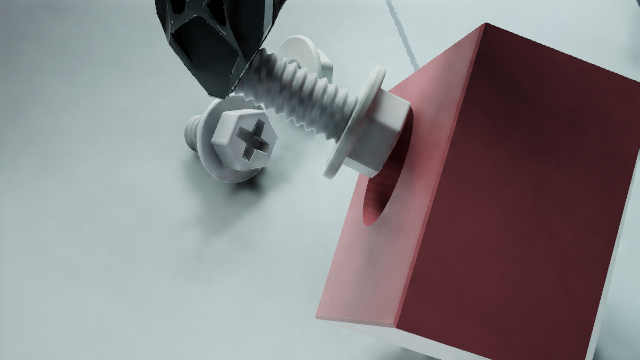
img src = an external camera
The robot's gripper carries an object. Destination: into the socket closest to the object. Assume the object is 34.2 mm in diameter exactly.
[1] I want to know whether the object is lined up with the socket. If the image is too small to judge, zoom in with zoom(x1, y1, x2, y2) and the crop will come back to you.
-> zoom(200, 0, 510, 310)
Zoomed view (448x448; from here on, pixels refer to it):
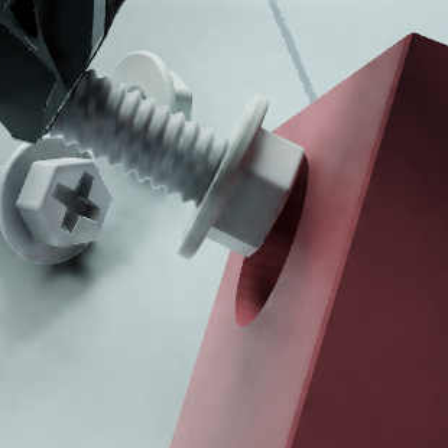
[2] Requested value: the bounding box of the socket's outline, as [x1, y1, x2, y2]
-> [234, 153, 308, 326]
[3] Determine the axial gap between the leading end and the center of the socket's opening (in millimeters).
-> 2
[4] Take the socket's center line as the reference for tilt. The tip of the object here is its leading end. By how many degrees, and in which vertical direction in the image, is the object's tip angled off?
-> 7° down
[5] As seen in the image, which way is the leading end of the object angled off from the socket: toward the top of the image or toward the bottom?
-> bottom
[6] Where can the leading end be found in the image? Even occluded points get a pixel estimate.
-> [279, 205]
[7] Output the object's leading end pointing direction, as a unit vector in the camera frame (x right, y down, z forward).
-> [0.90, 0.44, 0.04]
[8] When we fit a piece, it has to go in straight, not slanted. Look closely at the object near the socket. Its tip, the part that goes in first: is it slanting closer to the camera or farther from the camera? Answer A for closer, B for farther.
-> A
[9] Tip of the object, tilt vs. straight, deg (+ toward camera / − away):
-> 7°
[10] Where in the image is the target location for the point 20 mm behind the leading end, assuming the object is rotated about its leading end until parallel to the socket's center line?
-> [181, 170]
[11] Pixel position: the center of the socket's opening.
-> [270, 239]
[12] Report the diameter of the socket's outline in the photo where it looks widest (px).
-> 184
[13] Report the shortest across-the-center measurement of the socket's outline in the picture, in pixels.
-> 42
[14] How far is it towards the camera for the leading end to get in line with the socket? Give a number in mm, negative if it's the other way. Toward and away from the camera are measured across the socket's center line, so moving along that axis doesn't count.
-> -6
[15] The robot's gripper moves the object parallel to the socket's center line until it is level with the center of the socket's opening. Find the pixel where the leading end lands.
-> [289, 209]
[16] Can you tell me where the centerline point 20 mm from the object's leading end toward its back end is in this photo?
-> [184, 159]
